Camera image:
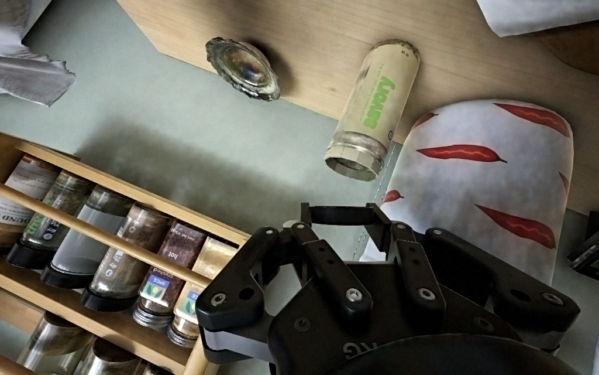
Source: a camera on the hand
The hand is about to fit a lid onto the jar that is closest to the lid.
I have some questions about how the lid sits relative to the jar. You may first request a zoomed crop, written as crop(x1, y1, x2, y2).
crop(290, 120, 410, 240)
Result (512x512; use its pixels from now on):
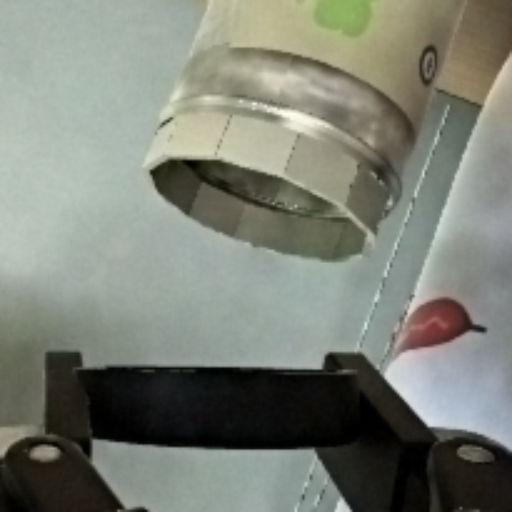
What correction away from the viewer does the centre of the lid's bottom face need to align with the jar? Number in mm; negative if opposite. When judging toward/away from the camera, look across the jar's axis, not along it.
-2.0
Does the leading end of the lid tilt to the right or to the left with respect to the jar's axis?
left
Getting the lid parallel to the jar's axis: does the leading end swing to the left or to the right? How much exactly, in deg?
20.7° right
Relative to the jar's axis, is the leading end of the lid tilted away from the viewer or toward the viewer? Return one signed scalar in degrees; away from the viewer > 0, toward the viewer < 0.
-9.0
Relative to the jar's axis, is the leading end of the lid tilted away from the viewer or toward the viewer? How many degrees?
9.0° toward
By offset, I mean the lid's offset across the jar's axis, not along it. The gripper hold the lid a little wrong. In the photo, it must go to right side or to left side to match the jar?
Left side
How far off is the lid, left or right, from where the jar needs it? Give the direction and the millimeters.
3.0 mm right
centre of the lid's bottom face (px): (211, 368)
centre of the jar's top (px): (254, 211)
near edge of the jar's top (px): (269, 169)
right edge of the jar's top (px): (372, 252)
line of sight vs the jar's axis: 71.5°
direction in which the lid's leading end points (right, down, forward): [0.01, -1.00, 0.07]
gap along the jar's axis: 29.9 mm
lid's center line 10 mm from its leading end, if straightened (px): (191, 420)
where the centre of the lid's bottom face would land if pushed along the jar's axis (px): (268, 220)
